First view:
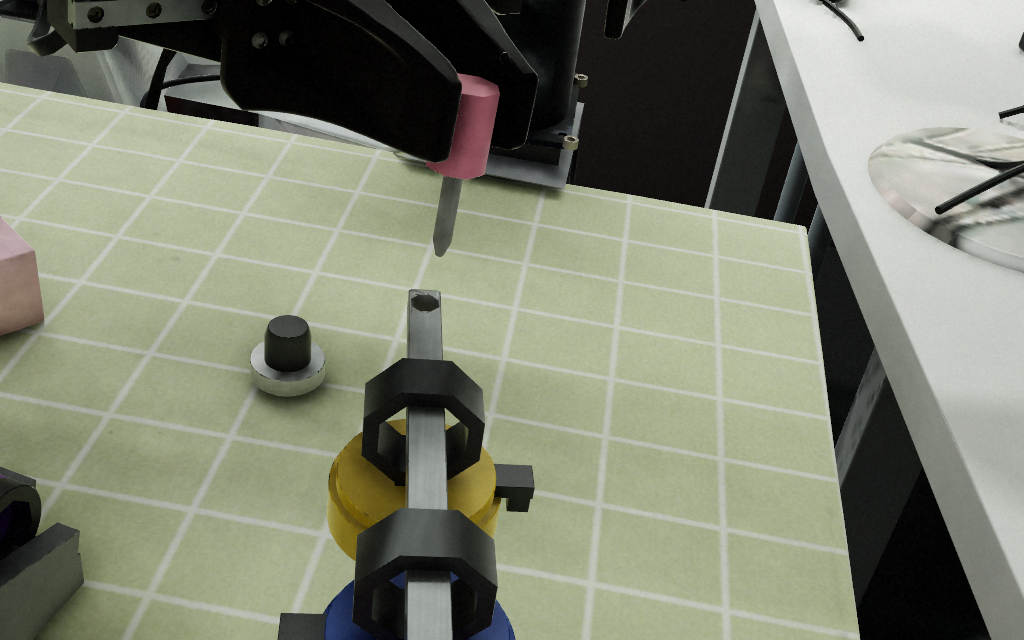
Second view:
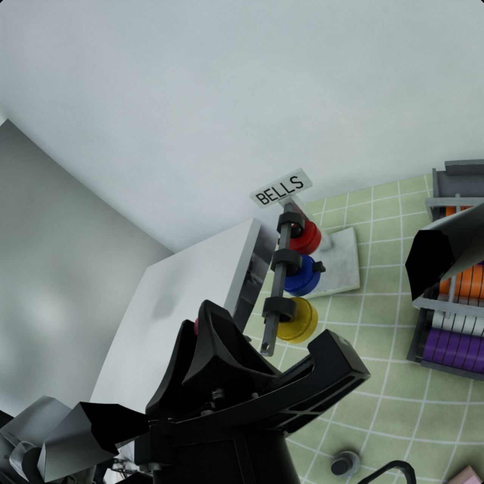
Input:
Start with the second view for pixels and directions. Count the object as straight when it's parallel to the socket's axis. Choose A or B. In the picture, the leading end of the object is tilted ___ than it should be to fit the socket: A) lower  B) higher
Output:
B
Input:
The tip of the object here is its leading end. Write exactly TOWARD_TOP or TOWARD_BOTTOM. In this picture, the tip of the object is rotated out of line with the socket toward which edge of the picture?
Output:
TOWARD_TOP
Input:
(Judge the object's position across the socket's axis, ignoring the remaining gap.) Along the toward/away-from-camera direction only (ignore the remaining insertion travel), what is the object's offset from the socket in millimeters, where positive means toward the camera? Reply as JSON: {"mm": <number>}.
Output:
{"mm": -2.4}
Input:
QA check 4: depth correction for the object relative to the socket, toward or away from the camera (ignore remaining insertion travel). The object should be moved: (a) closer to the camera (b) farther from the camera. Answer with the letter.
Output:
a
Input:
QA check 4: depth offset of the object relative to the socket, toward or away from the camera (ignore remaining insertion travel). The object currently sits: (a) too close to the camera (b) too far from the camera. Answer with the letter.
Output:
b
